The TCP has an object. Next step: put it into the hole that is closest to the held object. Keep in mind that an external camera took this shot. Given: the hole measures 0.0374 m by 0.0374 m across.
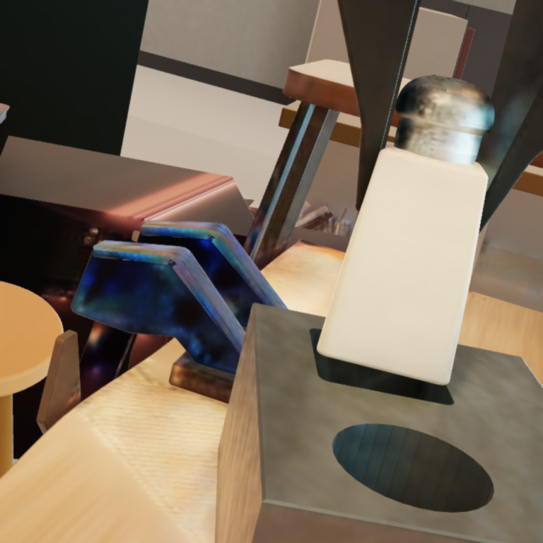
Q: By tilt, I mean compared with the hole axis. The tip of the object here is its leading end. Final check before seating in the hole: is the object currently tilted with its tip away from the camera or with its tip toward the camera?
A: It is tilted with its tip 4° toward the camera.
